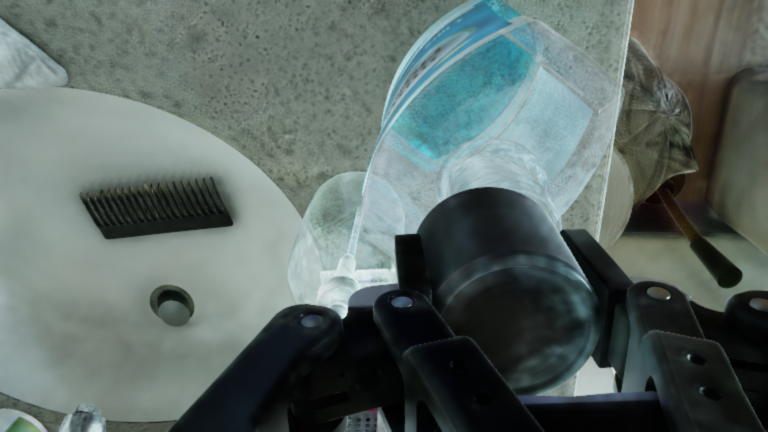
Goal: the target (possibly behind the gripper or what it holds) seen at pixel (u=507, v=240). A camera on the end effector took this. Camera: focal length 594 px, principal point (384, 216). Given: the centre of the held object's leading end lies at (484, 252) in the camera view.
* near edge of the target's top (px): (494, 191)
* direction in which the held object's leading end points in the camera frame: [-0.01, -0.38, 0.92]
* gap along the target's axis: 15 mm
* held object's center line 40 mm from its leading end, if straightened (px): (502, 331)
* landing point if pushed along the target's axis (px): (479, 230)

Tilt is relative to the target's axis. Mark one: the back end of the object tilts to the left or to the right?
right

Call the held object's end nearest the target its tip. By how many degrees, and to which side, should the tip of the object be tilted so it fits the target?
4° to the right

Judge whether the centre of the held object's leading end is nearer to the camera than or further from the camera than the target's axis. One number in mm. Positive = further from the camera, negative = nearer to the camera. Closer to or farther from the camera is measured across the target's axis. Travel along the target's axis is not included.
-6

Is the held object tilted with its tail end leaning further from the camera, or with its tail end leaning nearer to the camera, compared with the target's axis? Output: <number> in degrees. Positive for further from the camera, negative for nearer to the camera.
0
